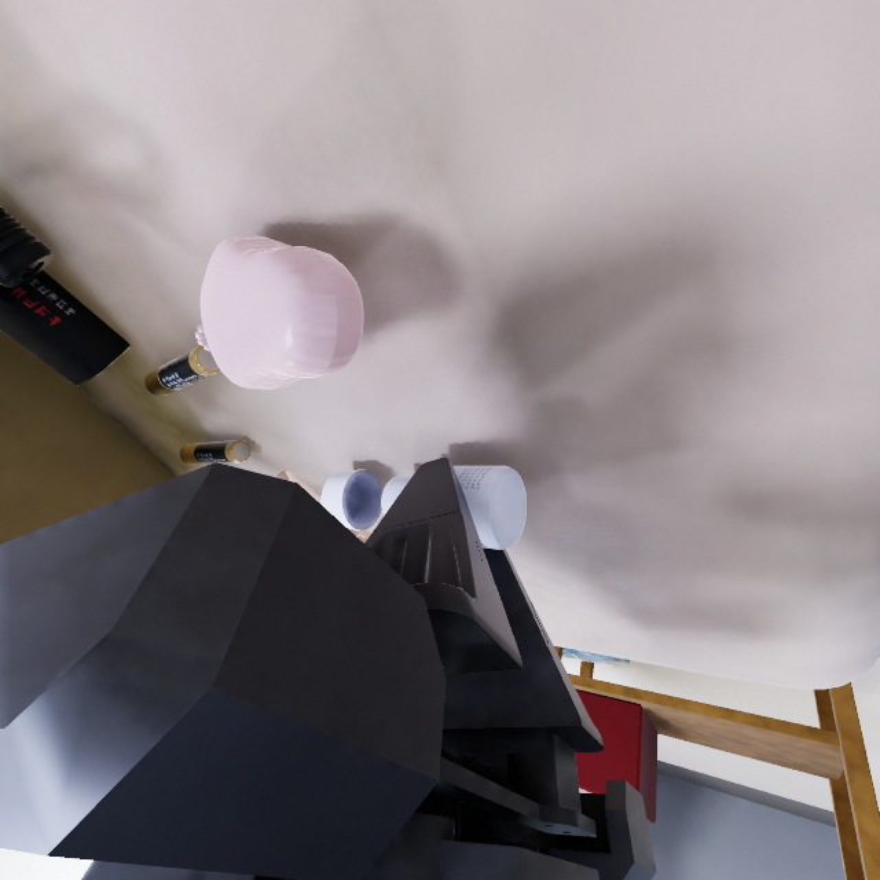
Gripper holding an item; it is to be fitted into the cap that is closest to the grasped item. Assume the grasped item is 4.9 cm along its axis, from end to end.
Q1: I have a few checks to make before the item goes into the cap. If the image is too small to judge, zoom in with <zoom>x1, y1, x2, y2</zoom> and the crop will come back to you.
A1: <zoom>270, 330, 520, 580</zoom>
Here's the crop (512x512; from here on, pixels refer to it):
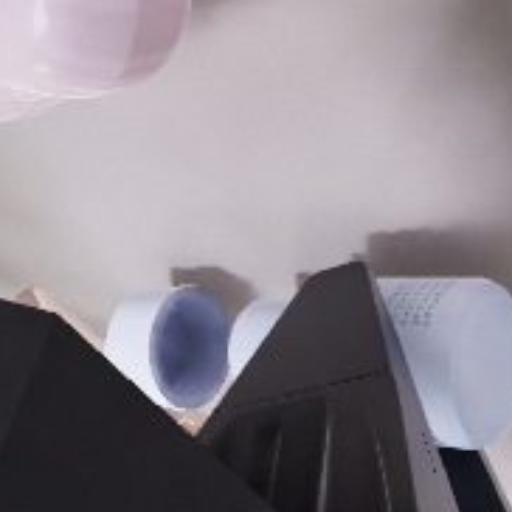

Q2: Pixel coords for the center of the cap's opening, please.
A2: (193, 347)

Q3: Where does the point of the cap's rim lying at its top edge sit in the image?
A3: (195, 294)

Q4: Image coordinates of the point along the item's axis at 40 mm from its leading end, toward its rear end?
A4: (447, 360)

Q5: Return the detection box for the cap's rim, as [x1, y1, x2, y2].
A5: [155, 294, 227, 400]

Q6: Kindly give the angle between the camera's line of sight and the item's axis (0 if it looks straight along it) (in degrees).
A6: 48 deg

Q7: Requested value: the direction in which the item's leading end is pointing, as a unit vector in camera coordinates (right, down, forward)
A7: [-0.80, 0.03, 0.59]

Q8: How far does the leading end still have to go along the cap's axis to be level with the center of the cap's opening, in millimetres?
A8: 18 mm

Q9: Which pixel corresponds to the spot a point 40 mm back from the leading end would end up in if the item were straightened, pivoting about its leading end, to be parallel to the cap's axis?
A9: (456, 352)

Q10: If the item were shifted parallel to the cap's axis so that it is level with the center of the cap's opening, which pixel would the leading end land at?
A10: (193, 346)

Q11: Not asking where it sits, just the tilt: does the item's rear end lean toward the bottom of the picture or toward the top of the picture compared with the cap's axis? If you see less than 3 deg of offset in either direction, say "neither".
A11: neither

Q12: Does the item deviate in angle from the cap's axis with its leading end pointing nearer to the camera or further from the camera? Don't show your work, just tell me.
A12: further
